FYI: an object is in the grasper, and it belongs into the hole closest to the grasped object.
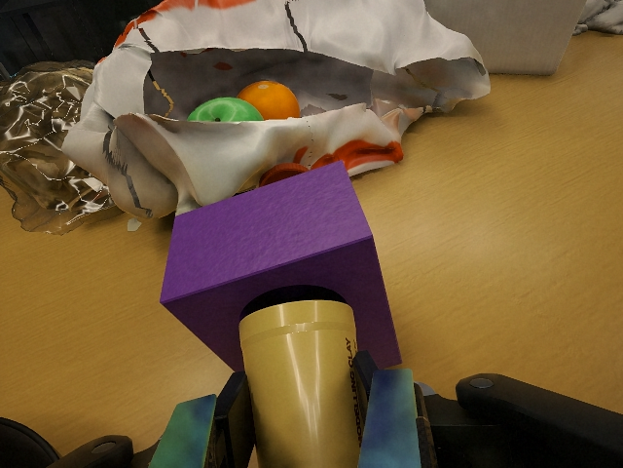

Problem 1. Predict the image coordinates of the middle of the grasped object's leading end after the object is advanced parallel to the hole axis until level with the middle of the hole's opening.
(294, 305)

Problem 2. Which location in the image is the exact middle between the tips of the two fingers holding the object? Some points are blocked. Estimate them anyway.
(306, 386)

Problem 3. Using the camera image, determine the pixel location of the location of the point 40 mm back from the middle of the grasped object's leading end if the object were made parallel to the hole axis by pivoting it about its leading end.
(312, 427)

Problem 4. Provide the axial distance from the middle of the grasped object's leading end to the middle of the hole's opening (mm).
7 mm

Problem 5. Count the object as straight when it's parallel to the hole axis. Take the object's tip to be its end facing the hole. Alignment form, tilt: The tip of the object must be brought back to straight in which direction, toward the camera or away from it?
The tip must be brought back 17° away from the camera.

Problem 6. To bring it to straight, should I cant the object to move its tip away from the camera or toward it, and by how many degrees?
Tip away from the camera, 17°

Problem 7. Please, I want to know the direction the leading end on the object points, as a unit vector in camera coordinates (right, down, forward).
[-0.15, -0.86, 0.48]

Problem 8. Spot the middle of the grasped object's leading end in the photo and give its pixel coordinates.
(297, 319)

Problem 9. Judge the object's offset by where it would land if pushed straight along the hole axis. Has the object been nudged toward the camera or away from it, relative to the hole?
Toward it

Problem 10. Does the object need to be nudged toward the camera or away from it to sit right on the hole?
Away from it

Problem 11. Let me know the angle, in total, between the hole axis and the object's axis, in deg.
17 degrees
